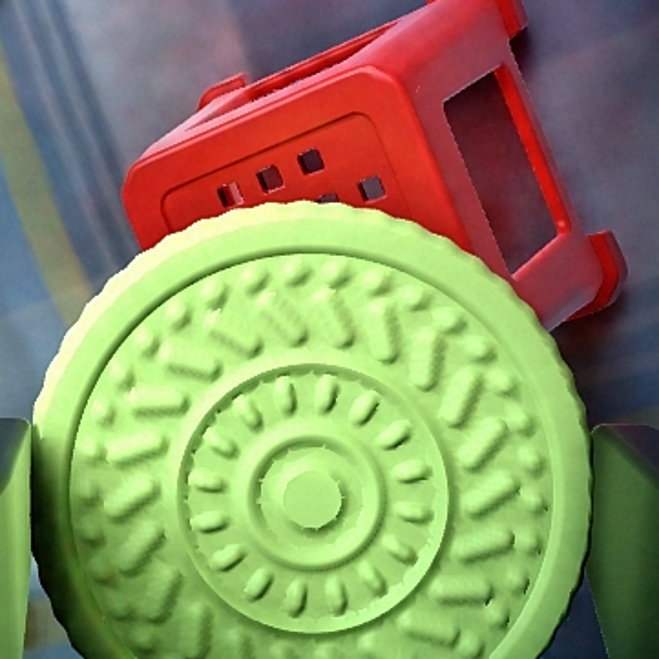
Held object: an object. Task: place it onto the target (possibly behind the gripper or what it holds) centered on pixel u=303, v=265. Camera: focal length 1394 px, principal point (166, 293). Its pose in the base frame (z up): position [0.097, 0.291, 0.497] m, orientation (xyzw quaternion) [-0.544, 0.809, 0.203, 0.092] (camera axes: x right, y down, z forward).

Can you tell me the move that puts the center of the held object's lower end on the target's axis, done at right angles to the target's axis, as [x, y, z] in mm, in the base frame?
[15.0, -3.0, 0.0]

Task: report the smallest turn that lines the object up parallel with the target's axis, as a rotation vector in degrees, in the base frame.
[-23, 1, 0]

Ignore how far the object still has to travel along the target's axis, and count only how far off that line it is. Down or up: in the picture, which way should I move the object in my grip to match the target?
up

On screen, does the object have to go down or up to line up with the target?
Up

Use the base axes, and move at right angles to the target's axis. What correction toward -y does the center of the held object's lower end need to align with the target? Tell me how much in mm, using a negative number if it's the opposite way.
3.0

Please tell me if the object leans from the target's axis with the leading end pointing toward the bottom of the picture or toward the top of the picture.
Down

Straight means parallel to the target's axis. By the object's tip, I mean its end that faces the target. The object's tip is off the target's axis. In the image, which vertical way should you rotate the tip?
Up

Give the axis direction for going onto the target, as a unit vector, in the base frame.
[0.00, 0.00, -1.00]
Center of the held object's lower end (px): (302, 476)
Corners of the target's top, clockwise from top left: (102, 172), (390, 45), (522, 367), (225, 461)
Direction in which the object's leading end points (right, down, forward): [0.00, -0.10, 0.99]
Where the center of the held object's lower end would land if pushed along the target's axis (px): (338, 432)
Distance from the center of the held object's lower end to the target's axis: 15.3 mm
